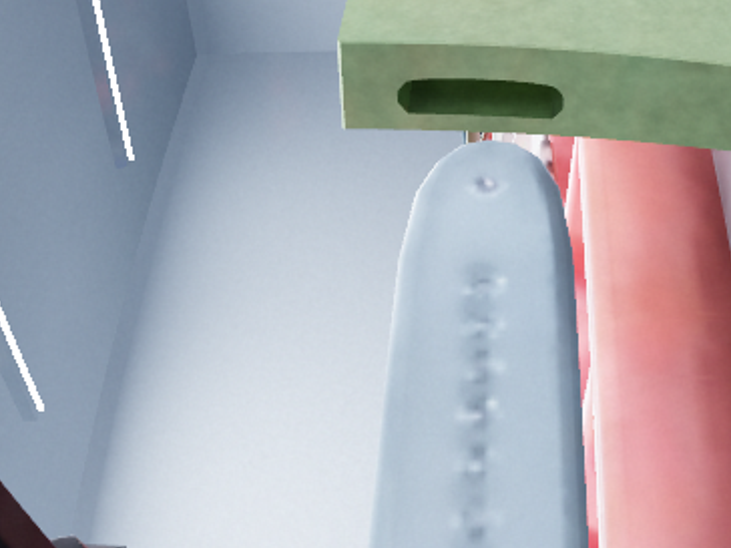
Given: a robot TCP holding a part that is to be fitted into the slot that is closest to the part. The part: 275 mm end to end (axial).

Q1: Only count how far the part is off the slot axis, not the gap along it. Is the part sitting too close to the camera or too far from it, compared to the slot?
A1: Too close
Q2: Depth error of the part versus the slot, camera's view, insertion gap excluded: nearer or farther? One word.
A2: nearer
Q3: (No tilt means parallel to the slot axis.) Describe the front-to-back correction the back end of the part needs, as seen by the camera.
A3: Leaning away from the camera
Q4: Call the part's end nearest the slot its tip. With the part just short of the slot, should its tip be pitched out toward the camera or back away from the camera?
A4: Out toward the camera
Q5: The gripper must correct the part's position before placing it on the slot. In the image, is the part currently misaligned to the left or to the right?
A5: To the right
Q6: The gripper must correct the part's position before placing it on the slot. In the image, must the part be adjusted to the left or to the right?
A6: To the left
